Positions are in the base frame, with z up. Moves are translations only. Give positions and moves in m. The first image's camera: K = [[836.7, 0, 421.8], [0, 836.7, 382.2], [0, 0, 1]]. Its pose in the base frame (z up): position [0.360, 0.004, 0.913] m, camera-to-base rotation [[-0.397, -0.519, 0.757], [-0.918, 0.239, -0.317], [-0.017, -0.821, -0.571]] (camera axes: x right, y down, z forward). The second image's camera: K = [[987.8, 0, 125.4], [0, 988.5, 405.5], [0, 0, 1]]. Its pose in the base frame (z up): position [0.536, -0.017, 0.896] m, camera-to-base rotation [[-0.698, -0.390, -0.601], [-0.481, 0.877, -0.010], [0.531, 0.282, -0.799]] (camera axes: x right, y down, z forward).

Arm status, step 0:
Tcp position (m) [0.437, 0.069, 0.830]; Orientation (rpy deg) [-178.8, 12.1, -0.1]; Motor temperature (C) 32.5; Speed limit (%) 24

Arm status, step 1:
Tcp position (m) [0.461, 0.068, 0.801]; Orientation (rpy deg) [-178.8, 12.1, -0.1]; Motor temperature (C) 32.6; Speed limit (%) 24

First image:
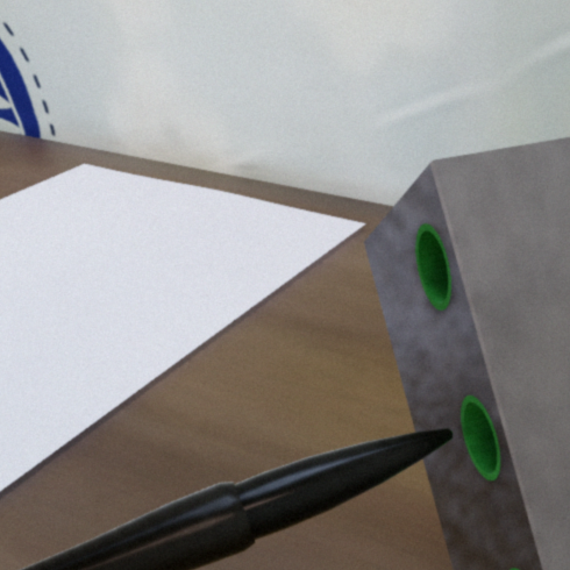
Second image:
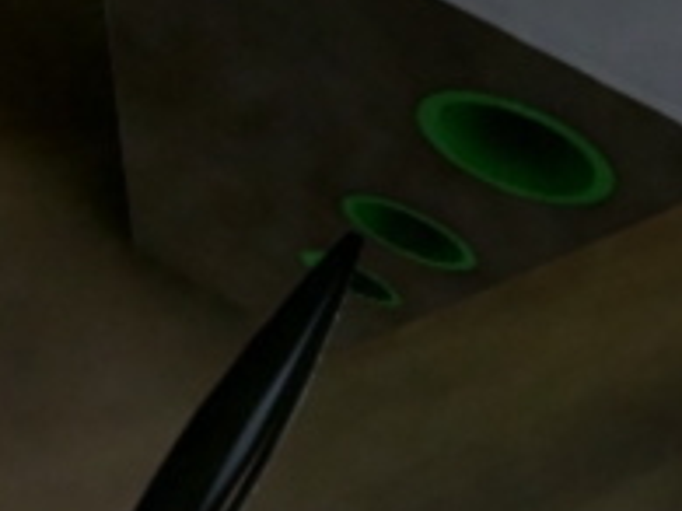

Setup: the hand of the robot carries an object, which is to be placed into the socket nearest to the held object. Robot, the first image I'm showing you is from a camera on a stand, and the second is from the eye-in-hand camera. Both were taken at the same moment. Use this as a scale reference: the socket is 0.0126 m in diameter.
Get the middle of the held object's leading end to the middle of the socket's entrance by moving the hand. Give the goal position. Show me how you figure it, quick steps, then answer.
Now at [0.461, 0.068, 0.801]
Move by [-0.005, -0.003, 0.001]
x: 0.461 - 0.005 = 0.456
y: 0.068 - 0.003 = 0.065
z: 0.801 + 0.001 = 0.802
Final answer: [0.456, 0.065, 0.802]
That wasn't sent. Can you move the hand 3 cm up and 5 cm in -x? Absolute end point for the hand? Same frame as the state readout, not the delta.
[0.411, 0.068, 0.831]
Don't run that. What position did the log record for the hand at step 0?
[0.437, 0.069, 0.830]
